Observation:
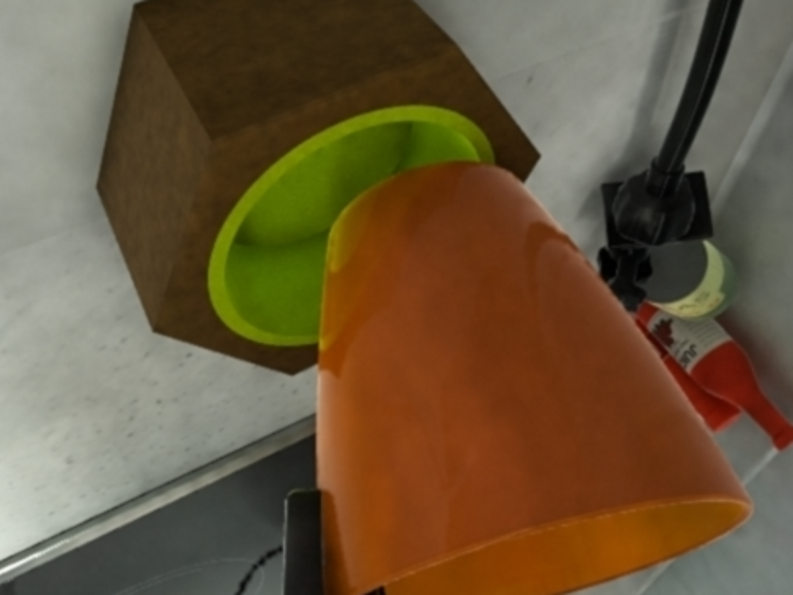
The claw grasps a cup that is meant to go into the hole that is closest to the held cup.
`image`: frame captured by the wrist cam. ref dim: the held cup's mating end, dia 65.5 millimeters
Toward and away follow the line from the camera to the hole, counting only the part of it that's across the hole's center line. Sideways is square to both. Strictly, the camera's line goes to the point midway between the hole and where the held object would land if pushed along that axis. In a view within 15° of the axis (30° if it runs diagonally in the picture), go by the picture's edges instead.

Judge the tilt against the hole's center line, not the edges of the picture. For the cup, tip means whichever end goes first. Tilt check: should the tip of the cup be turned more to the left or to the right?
left

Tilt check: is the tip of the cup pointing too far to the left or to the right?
right

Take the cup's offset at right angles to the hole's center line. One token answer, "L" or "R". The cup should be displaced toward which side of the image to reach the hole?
L

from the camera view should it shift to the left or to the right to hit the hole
to the left
